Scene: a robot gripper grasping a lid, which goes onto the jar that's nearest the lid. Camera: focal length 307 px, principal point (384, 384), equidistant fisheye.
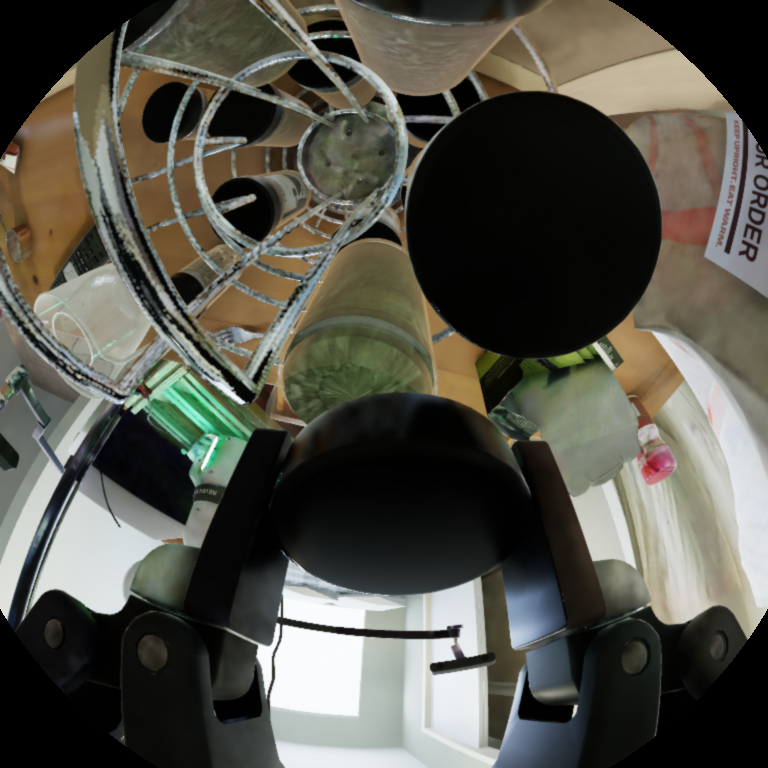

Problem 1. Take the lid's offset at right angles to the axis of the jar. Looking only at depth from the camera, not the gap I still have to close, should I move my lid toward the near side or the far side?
Toward the far side.
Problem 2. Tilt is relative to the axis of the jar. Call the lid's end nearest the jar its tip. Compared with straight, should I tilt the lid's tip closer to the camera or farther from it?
Closer to the camera.
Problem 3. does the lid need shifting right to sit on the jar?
no
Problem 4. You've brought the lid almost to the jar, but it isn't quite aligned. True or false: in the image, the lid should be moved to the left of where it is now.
True
